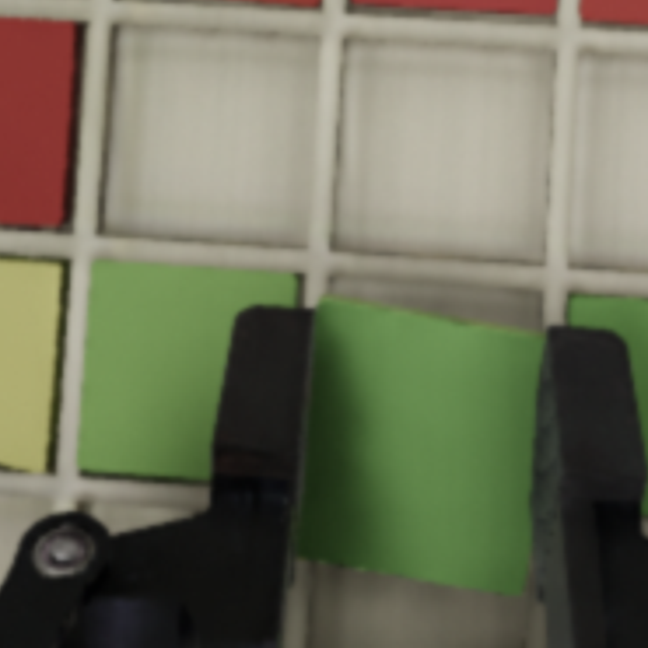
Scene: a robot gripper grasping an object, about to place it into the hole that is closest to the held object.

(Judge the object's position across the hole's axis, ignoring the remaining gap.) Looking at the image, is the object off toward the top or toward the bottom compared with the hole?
It's off toward the top of the image.
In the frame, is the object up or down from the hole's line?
It's up from the line in the frame.
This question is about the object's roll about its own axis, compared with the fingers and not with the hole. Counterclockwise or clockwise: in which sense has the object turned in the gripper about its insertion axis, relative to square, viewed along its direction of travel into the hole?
Clockwise
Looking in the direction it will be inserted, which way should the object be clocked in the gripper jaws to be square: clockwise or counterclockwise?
Counterclockwise
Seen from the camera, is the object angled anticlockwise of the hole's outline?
No
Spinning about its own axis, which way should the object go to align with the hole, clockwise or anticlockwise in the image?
It should go anticlockwise.
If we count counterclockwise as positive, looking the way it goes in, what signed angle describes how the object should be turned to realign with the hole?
6.9°
